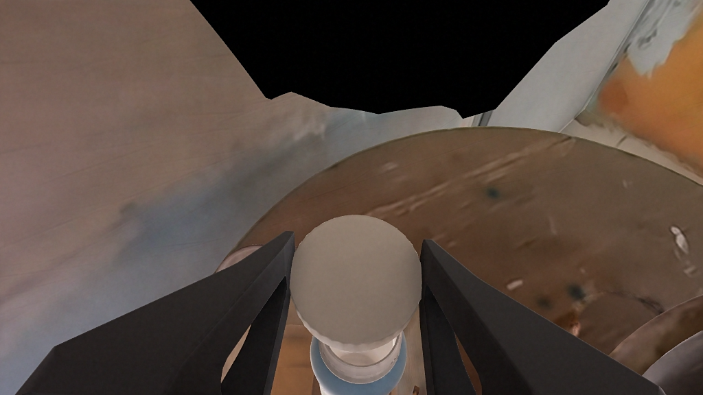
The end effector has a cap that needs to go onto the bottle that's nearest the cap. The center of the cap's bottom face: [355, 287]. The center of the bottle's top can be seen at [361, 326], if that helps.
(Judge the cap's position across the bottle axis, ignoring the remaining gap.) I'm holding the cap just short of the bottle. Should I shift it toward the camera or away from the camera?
I should shift it away from the camera.
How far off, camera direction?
2 mm too close to the camera.
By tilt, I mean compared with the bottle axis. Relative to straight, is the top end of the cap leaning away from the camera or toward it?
It leans 6 degrees toward the camera.
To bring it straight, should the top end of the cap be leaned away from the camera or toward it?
Lean it 6 degrees away from the camera.
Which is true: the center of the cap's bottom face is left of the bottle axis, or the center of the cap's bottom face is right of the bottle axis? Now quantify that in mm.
4 mm left
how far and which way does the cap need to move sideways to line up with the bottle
4 mm right
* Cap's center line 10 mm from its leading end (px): [356, 277]
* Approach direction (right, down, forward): [-0.02, 0.57, 0.82]
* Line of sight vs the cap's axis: 17 degrees
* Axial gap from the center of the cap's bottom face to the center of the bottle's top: 48 mm
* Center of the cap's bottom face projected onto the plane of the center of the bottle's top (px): [352, 330]
